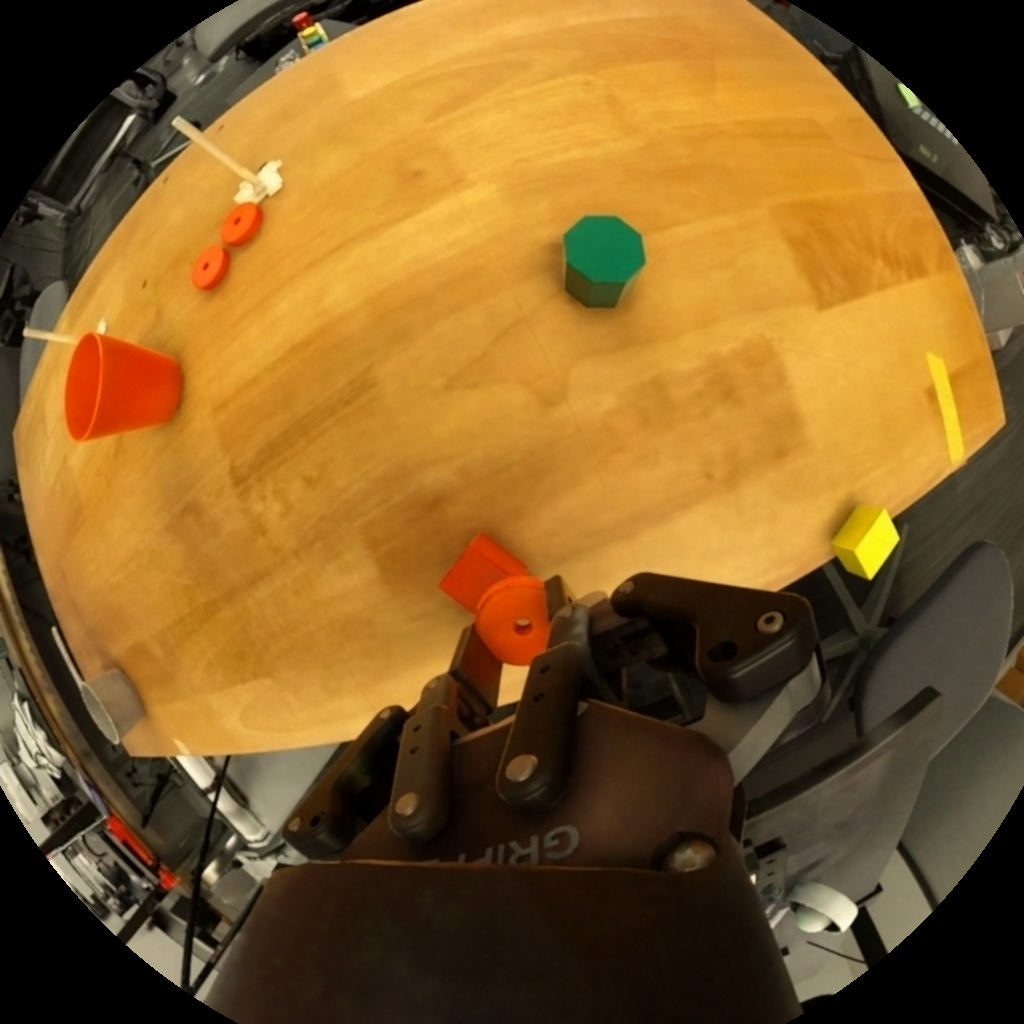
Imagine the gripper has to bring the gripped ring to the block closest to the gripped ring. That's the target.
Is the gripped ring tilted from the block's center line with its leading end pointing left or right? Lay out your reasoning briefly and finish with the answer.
Leading end at [521, 617]
10 mm back along its center line: [521, 628]
If it were straight, that would be at [519, 627]
The difference has a component of 1.8 px right
At about 2.55 px/mm, that's 1.8 / 2.55 = 0.7 mm
Its back end leans asin(0.7 / 10) = 4° that way, so its leading end points left
=> left
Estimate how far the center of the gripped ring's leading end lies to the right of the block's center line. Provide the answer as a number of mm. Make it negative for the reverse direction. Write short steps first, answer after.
Leading end at [521, 617], block at [479, 587]
Gap along the axis ≈ 26.3 mm
Pushed straight on, it lands at [526, 594]
Its miss has a component of 46.4 px right
Scale that way ≈ 2.1 px/mm
Offset = 46.4 / 2.1 = 22.1 mm
=> 22.1
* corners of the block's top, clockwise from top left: [469, 544], [524, 586], [489, 627], [436, 587]
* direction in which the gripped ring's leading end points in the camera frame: [0.03, -0.18, 0.98]
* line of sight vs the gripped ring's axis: 26 degrees
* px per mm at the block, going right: 2.1
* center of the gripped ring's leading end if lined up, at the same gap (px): [468, 608]
